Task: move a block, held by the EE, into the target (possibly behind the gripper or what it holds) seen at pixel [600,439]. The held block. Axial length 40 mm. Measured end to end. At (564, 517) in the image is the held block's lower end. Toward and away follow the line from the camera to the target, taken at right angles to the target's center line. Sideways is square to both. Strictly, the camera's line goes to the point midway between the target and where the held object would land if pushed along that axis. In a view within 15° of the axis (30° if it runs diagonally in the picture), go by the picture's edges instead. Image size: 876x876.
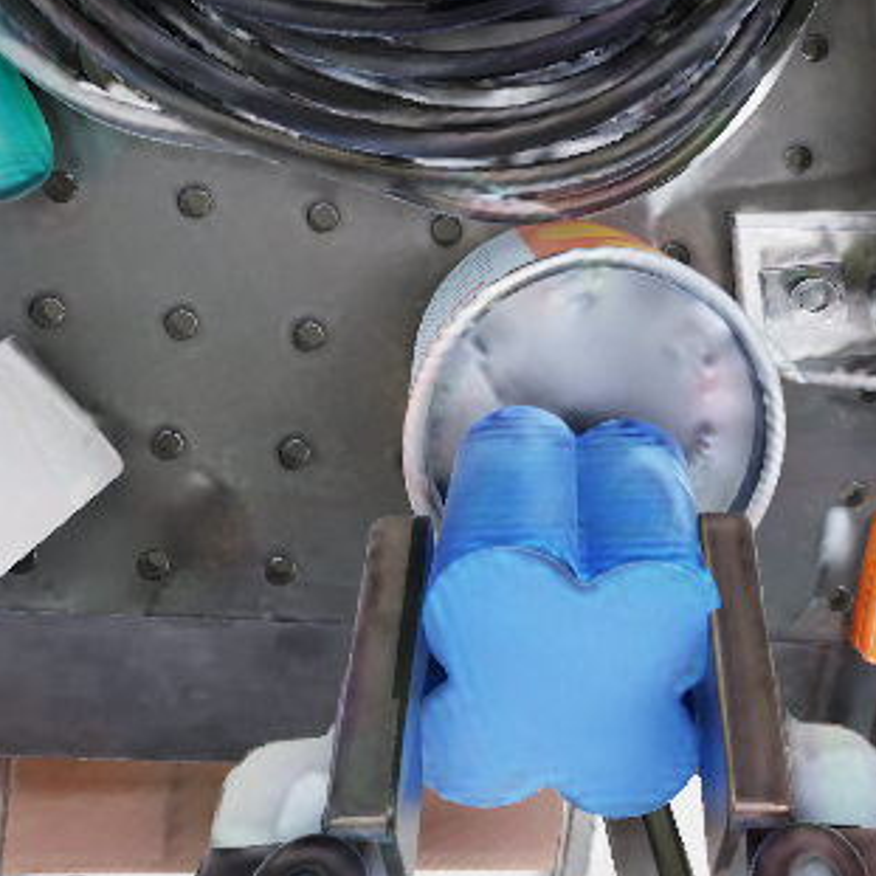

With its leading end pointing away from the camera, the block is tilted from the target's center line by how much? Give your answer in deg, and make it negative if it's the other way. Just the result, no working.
-5
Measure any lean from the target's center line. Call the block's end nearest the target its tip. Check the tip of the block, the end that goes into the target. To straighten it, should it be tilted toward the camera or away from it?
Away from it
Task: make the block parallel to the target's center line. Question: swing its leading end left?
yes
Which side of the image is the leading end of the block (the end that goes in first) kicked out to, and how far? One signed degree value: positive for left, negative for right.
-9°
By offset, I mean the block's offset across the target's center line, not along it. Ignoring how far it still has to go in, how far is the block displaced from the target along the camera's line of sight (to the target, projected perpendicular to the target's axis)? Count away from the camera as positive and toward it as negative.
+7 mm
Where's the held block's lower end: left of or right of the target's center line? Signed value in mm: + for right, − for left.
-10
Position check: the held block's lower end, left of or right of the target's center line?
left
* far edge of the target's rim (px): (661, 589)
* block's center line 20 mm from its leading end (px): (564, 590)
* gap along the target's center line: 6 mm
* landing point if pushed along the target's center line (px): (559, 503)
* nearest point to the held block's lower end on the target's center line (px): (606, 451)
